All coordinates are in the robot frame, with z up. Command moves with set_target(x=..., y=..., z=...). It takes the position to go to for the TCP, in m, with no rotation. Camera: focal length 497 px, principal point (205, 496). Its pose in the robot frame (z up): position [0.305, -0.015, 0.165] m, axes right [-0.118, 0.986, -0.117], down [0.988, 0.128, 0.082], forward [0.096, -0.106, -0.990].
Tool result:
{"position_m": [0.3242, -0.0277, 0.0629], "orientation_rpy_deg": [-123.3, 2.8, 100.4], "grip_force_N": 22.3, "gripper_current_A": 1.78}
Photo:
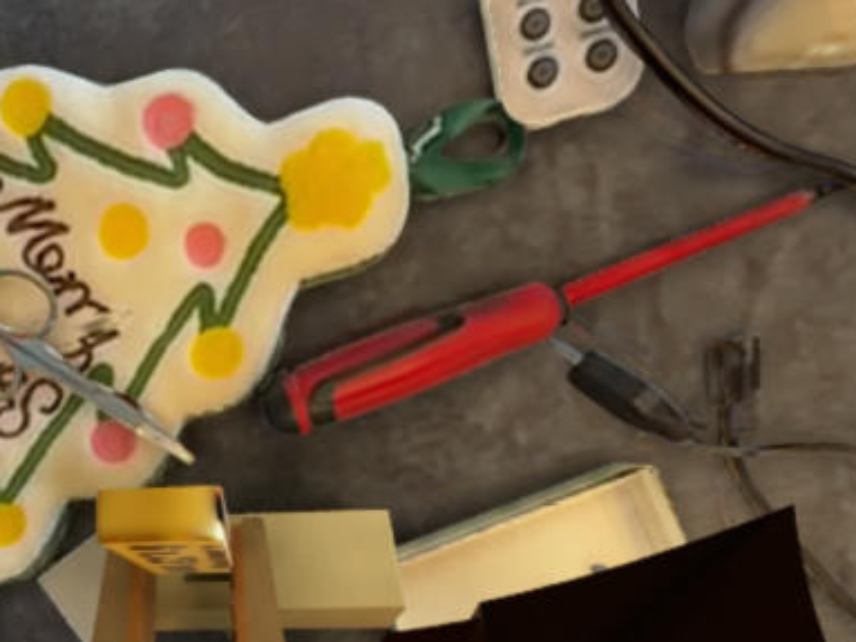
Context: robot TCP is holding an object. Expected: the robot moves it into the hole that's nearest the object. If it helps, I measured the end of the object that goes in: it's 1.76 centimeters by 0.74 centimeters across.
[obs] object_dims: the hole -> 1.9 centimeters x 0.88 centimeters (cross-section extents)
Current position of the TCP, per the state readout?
[0.3242, -0.0277, 0.0629]
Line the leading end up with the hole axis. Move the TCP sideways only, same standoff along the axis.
set_target(x=0.3217, y=-0.0231, z=0.0616)
